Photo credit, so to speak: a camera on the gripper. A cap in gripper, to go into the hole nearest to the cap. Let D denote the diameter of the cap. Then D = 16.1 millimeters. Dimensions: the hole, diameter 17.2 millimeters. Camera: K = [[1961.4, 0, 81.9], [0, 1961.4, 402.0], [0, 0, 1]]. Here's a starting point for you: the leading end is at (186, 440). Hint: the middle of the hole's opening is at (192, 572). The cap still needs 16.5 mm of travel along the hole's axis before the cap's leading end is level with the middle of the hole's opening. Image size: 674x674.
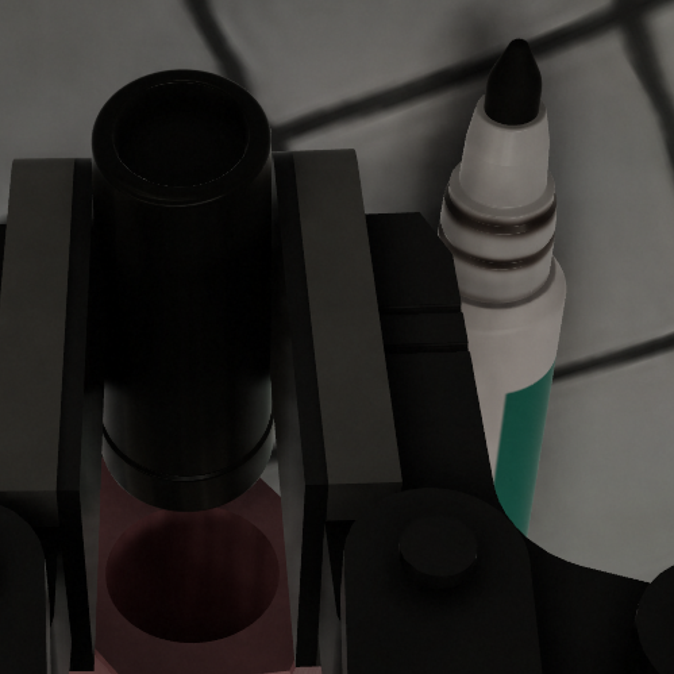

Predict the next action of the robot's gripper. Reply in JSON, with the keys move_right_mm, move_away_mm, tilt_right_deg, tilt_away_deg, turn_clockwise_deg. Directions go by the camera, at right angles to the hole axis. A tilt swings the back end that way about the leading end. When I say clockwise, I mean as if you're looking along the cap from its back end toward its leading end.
{"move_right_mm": 0.1, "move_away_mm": -2.7, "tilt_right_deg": -1, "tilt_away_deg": 10, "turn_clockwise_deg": 0}
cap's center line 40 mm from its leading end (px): (181, 163)
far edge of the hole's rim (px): (189, 505)
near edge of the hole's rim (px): (194, 643)
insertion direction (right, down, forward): [0.06, 0.68, 0.73]
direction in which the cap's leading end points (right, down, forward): [0.05, 0.55, 0.83]
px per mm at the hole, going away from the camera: 8.0
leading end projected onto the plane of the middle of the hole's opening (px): (190, 550)
